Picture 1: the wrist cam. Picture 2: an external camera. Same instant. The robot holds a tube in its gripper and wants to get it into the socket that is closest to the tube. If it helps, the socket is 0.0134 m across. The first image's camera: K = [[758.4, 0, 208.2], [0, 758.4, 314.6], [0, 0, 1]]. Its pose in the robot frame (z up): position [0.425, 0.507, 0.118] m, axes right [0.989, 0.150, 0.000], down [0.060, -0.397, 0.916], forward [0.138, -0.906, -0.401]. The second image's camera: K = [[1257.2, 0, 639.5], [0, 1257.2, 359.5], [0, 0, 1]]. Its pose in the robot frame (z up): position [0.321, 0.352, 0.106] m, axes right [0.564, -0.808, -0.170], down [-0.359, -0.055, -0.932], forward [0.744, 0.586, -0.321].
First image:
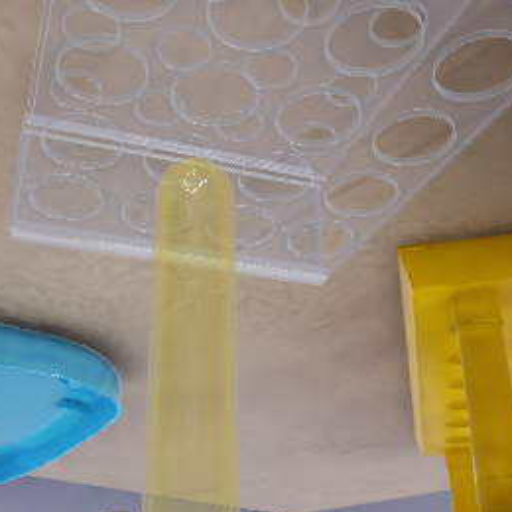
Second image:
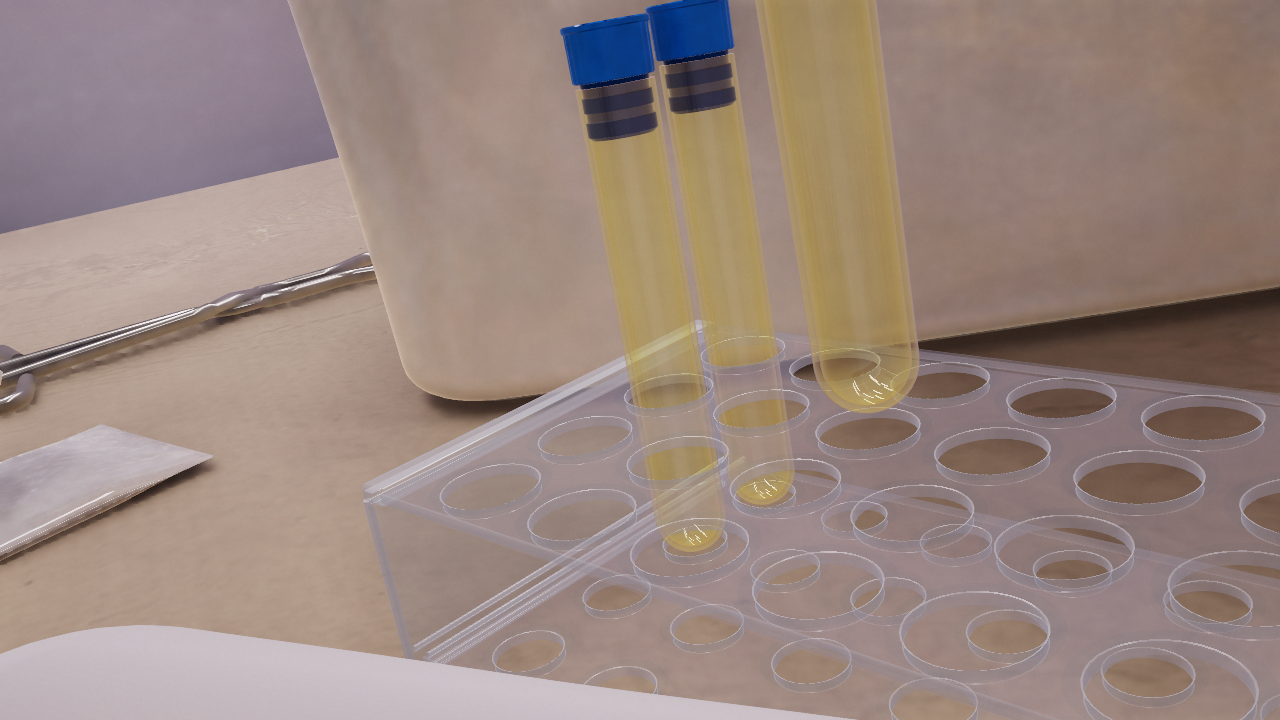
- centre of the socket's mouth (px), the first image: (214, 98)
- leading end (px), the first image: (195, 164)
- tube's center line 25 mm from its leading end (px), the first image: (193, 317)
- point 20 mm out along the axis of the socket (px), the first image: (215, 206)
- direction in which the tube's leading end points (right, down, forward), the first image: [0.01, -0.91, 0.42]
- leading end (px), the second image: (872, 409)
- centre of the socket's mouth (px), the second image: (911, 511)
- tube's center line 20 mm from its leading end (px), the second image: (848, 235)
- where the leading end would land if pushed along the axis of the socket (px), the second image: (886, 522)
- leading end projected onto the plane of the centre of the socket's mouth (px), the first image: (196, 89)

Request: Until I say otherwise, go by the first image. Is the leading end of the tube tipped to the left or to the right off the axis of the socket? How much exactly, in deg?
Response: 0°

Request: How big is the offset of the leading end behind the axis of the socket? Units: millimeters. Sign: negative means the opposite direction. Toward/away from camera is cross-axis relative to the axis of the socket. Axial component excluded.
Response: -2.1

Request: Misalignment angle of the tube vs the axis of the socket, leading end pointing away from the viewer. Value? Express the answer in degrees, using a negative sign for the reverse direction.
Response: 1

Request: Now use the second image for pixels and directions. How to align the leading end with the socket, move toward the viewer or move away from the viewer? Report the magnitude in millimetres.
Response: 2.1 mm away

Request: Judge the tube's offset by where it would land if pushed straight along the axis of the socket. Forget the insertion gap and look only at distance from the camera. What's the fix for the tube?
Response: Move it away from the camera.
